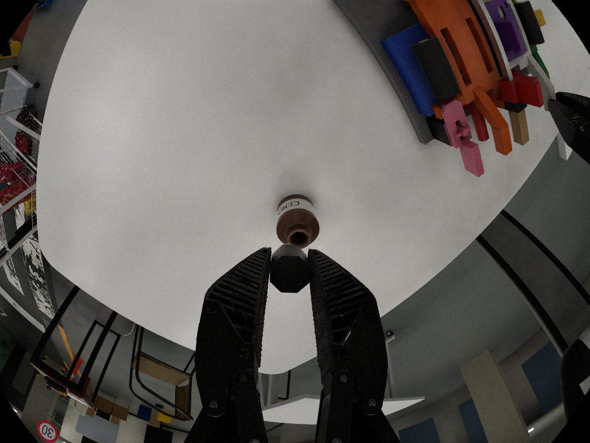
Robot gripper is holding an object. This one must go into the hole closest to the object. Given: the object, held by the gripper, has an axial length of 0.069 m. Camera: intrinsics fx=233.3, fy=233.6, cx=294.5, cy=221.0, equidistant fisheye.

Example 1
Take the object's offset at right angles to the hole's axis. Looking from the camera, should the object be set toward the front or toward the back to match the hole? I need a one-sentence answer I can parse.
It should be set toward the back.
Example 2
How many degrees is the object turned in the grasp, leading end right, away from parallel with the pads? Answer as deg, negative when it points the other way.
0
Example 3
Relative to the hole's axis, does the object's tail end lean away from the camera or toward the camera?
Toward
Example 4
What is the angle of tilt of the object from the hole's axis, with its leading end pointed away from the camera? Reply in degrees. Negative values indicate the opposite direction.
24
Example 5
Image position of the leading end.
(288, 245)
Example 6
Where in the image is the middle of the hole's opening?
(299, 239)
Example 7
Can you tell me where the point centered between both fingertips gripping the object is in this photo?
(289, 253)
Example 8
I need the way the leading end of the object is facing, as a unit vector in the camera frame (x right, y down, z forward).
[-0.04, -0.14, 0.99]
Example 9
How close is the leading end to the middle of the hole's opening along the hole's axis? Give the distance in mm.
9 mm
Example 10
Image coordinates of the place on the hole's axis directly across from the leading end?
(299, 246)
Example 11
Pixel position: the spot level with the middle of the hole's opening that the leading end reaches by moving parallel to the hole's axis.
(287, 238)
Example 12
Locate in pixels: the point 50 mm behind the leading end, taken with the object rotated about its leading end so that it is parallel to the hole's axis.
(290, 290)
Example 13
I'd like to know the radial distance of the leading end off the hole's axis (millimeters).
10 mm
